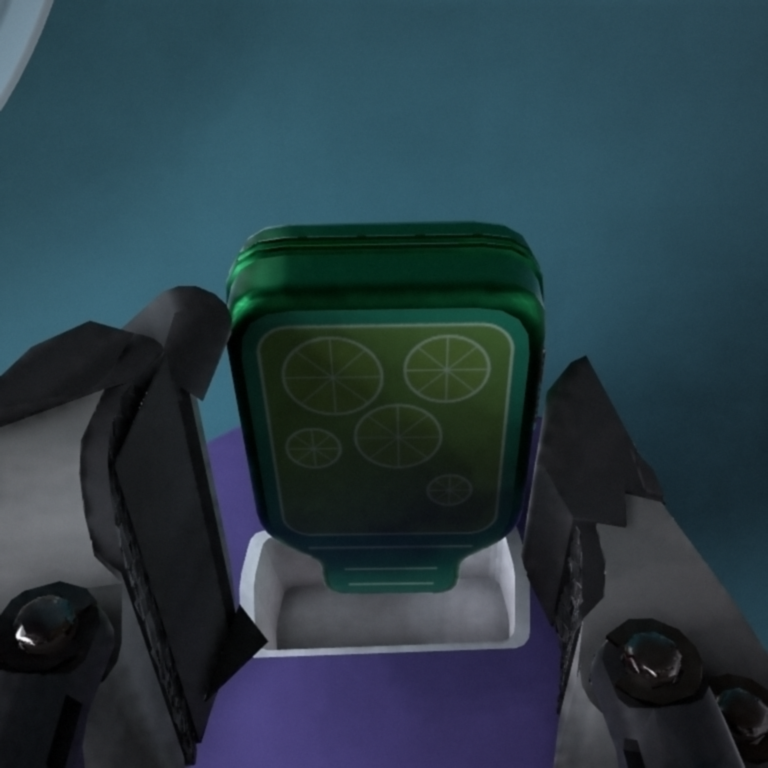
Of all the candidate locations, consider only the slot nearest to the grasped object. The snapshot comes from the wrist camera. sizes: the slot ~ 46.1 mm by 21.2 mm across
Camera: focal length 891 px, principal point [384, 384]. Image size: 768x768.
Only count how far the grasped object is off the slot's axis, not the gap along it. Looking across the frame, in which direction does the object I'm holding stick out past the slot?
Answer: To the right.
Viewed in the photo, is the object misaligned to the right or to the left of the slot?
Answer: Right
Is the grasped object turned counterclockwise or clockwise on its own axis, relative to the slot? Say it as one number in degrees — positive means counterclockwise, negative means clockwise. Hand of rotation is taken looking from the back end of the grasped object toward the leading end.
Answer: 0
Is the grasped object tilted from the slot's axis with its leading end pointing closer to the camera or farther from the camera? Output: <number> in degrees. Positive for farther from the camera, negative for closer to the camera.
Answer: -12
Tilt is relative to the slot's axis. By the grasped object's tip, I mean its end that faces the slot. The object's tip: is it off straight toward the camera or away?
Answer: Toward, by 12°.
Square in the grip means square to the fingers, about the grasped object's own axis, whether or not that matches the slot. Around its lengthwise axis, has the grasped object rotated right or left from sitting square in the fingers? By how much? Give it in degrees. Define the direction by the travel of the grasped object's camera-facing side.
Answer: 0°
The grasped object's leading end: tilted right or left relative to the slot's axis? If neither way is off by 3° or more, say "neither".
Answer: Left
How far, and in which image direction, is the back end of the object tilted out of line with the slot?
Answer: 5° to the right
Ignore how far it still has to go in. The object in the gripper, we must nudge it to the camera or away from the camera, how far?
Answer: To the camera, 4 mm.
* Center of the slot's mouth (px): [383, 586]
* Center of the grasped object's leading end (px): [391, 559]
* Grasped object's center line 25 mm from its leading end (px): [388, 461]
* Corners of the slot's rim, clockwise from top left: [258, 536], [509, 525], [521, 640], [249, 651]
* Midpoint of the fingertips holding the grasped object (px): [386, 404]
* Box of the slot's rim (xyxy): [249, 525, 521, 651]
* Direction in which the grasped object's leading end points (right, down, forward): [0.02, 0.74, 0.67]
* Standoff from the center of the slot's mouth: 2 mm
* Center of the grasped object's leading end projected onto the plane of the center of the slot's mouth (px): [392, 564]
